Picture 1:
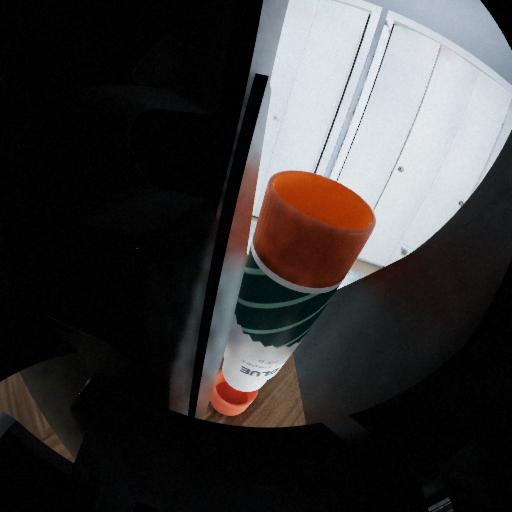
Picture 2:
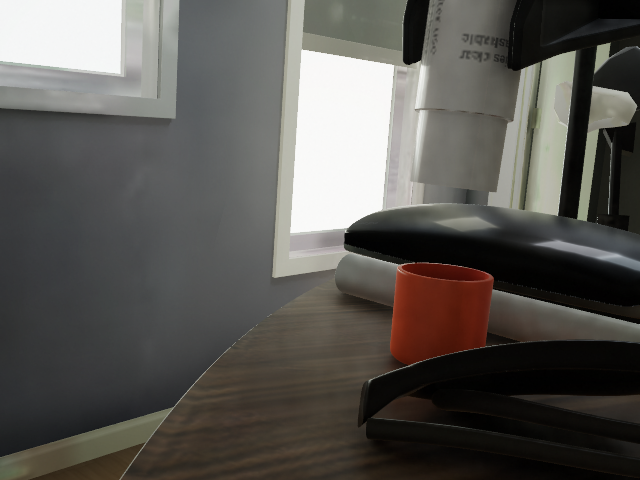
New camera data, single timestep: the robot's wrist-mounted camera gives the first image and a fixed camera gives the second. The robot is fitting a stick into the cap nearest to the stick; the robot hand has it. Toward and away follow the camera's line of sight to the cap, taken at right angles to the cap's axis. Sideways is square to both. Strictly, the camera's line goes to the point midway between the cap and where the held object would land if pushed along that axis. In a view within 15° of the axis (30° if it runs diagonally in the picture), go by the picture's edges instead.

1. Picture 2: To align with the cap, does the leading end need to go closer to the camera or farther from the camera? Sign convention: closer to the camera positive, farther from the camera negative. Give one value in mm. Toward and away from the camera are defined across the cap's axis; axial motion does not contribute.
0
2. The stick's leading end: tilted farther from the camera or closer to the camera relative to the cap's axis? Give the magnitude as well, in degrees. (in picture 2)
closer, 2°
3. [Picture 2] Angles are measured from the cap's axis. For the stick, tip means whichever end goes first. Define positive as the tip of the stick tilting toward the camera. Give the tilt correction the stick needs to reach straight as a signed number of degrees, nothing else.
-2
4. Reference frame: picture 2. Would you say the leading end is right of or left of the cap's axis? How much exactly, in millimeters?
0 mm
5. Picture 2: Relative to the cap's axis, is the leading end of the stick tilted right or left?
left
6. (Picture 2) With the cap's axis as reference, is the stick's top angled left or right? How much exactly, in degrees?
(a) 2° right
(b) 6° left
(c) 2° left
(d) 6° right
a
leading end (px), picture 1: [245, 370]
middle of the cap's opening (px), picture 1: [236, 385]
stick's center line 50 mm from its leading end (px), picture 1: [271, 316]
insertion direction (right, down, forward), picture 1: [-0.24, 0.75, 0.62]
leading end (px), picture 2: [452, 186]
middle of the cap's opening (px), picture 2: [445, 271]
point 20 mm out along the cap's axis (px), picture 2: [452, 200]
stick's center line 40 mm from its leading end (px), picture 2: [474, 37]
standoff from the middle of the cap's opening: 24 mm
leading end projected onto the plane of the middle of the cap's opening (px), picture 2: [443, 271]
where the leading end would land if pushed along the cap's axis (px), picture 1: [236, 385]
